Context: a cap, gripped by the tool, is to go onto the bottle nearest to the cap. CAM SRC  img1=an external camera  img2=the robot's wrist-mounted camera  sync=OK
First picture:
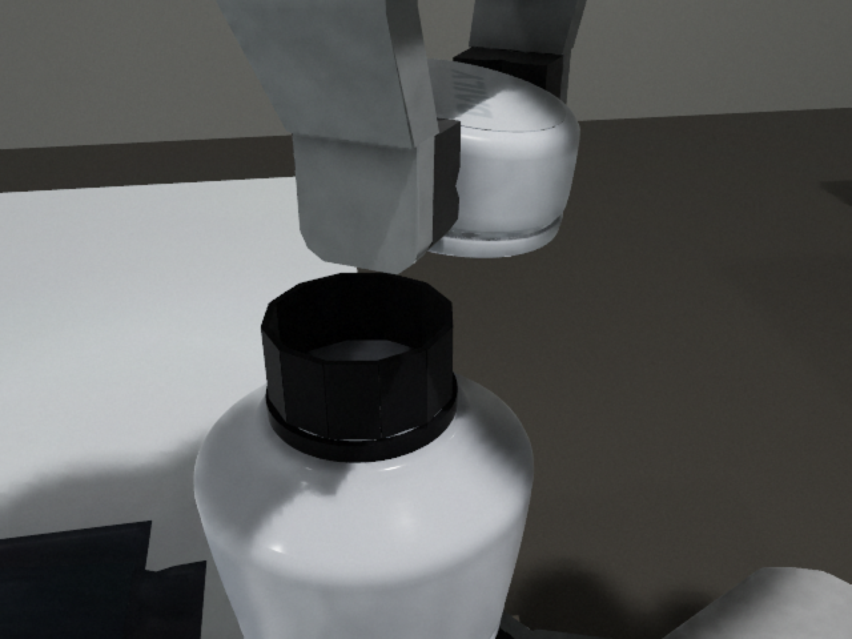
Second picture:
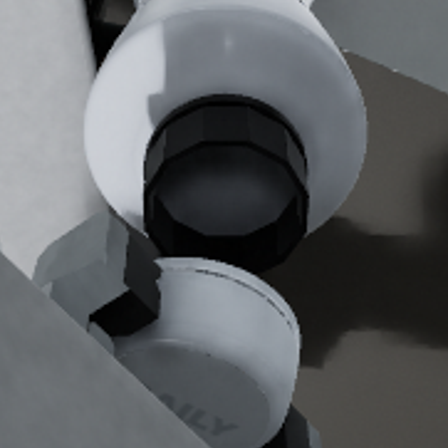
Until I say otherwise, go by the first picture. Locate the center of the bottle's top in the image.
[358, 314]

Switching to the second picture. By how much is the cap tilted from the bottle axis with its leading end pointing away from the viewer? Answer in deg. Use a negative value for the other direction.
-8

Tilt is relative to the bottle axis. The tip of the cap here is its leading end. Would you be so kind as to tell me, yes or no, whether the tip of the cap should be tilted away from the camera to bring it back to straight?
Yes

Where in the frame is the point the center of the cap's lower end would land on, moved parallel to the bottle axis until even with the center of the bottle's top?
[199, 269]

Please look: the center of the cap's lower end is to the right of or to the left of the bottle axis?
left

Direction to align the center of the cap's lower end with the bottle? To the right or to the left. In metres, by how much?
0.0052 m right

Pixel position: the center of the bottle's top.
[225, 213]

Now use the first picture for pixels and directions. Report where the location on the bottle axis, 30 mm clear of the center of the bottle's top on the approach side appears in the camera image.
[350, 151]

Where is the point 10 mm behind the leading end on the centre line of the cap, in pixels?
[454, 144]

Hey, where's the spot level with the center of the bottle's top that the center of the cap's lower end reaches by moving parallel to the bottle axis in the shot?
[442, 307]

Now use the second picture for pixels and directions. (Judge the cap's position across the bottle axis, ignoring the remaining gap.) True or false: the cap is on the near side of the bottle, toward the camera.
False

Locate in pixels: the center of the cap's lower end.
[197, 331]

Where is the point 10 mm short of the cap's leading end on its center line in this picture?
[189, 370]

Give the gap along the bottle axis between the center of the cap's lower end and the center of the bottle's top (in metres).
0.0205

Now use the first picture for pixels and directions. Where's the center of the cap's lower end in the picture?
[442, 200]

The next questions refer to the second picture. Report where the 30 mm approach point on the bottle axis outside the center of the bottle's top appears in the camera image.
[226, 304]
